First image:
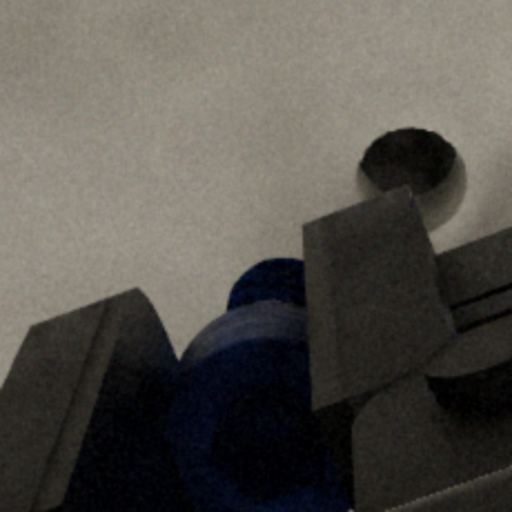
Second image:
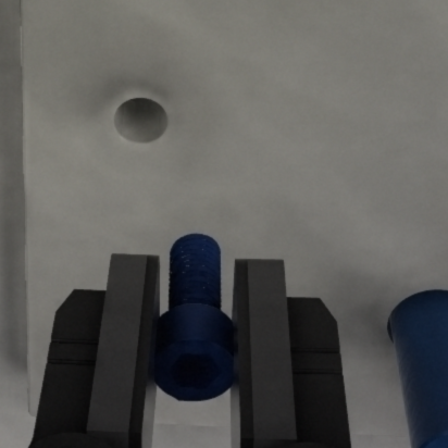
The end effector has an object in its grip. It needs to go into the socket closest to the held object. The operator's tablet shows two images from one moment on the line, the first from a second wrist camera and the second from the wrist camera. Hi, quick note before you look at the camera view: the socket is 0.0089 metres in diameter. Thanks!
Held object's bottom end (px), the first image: (284, 309)
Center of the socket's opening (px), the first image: (411, 181)
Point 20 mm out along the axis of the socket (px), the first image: (420, 244)
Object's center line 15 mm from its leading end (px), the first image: (276, 378)
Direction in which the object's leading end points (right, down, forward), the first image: [0.04, -0.20, 0.98]
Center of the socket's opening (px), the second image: (140, 121)
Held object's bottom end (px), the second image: (195, 252)
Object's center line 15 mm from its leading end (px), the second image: (194, 316)
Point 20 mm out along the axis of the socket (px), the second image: (136, 189)
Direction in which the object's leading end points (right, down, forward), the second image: [0.05, -0.65, 0.76]
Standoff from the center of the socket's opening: 33 mm
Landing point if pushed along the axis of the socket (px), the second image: (195, 134)
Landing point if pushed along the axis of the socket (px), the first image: (294, 194)
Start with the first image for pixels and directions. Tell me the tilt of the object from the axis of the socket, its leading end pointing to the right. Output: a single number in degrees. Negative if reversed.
0
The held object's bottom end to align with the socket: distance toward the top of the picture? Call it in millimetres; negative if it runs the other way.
1
